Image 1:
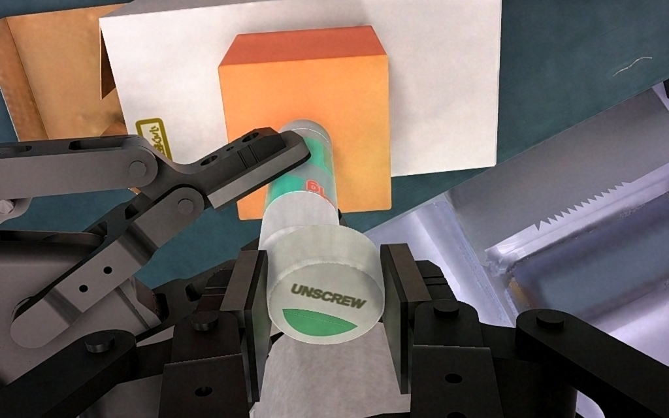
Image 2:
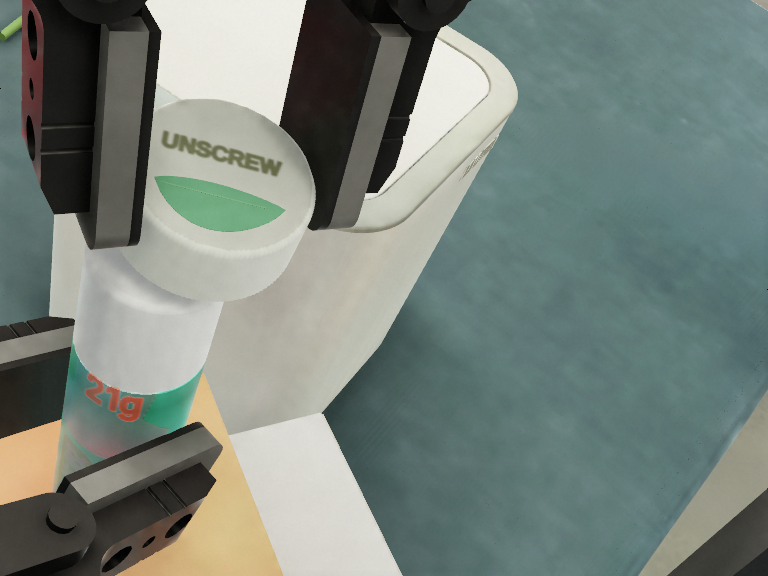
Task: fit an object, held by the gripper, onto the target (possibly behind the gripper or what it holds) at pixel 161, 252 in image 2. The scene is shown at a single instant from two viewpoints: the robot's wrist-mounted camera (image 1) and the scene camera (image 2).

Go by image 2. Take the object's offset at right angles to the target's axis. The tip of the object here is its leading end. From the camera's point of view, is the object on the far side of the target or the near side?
The far side

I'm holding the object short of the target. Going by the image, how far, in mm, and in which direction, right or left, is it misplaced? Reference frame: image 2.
6 mm, right

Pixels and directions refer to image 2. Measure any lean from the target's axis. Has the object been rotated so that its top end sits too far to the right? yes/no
yes

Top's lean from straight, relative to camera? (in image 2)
9° toward the camera.

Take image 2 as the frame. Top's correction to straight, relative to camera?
9° away from the camera.

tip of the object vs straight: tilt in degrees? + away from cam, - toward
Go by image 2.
+9°
